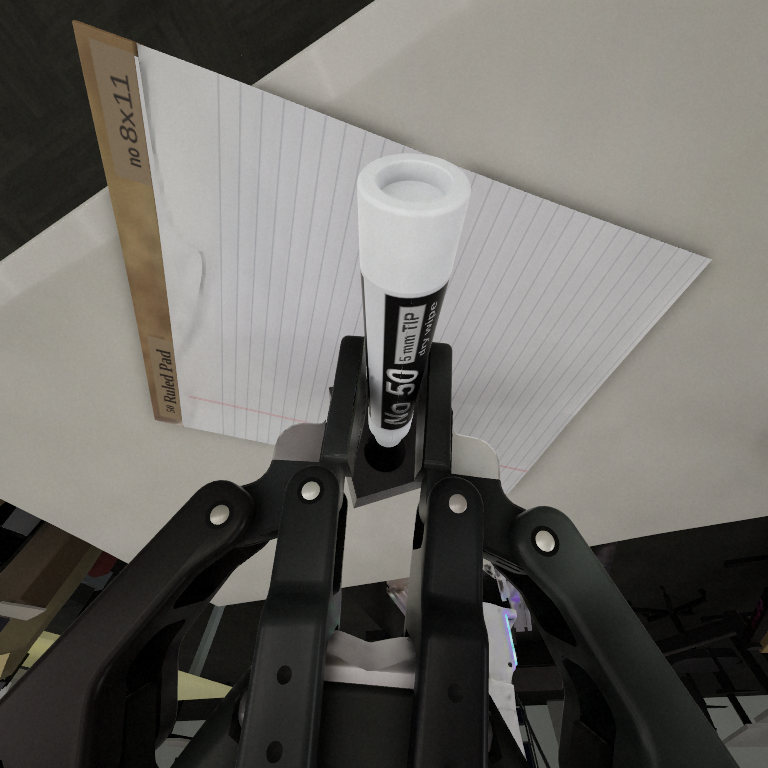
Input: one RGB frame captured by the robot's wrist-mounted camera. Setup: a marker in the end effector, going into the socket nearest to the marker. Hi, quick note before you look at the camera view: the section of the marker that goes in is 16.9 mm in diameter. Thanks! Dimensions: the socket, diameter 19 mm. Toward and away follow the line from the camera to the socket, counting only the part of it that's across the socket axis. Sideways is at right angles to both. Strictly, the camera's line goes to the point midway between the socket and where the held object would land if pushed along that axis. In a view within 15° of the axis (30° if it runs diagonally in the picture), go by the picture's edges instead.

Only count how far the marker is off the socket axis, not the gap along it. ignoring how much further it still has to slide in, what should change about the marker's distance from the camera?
make it closer
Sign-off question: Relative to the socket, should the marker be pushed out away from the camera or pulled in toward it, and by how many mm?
In toward the camera, 4.5 mm
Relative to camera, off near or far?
Far
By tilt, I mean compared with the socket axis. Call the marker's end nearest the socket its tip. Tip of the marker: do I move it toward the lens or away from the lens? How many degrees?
Away from the lens, 2°
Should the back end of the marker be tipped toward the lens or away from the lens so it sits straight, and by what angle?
Toward the lens, 2°
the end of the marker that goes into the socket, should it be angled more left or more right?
left
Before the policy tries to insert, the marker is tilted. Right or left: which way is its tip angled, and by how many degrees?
Right, 6 degrees
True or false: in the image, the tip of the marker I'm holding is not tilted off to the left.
True
